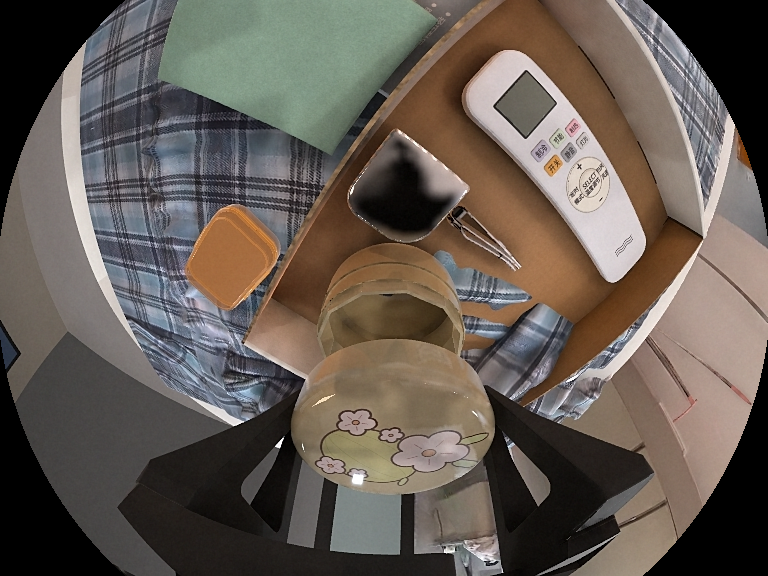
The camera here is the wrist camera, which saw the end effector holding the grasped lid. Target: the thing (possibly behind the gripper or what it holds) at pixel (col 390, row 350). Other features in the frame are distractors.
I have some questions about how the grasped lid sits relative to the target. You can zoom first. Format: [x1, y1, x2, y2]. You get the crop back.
[250, 230, 560, 540]
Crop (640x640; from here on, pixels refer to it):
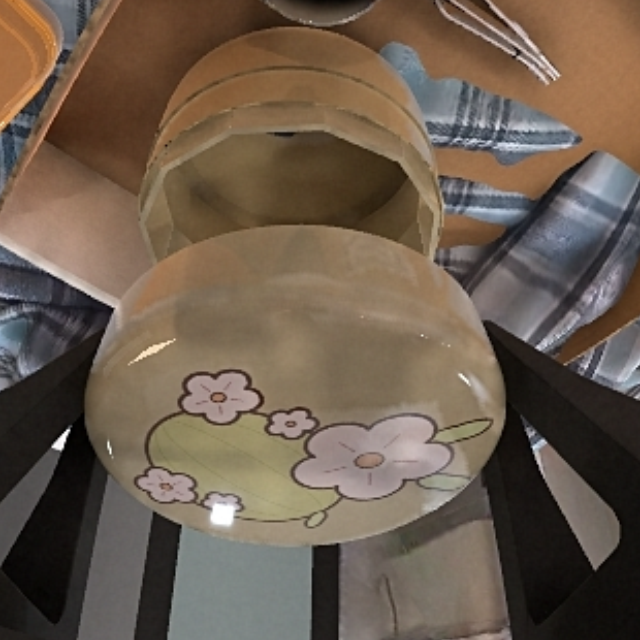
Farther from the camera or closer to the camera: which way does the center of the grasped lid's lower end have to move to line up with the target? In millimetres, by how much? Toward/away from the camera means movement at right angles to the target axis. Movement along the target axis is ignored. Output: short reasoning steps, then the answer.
Leading end at [294, 386], target at [289, 249]
Gap along the axis ≈ 32.2 mm
Pushed straight on, it lands at [297, 264]
Its miss has a component of 15.2 px farther from the camera
Scale that way ≈ 2.89 px/mm
Offset = 15.2 / 2.89 = 5.3 mm
Answer: 5.3 mm closer
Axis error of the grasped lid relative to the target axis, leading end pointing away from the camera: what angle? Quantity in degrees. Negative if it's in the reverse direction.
+14
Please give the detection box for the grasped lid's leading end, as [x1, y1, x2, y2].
[104, 224, 485, 485]
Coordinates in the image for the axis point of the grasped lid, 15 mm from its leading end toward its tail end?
[295, 447]
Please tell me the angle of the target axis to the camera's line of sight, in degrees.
47
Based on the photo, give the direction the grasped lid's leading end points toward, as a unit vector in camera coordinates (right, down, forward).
[0.02, -0.35, 0.94]
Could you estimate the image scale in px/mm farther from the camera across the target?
3.0
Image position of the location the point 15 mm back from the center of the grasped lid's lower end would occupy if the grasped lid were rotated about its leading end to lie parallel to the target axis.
[293, 456]
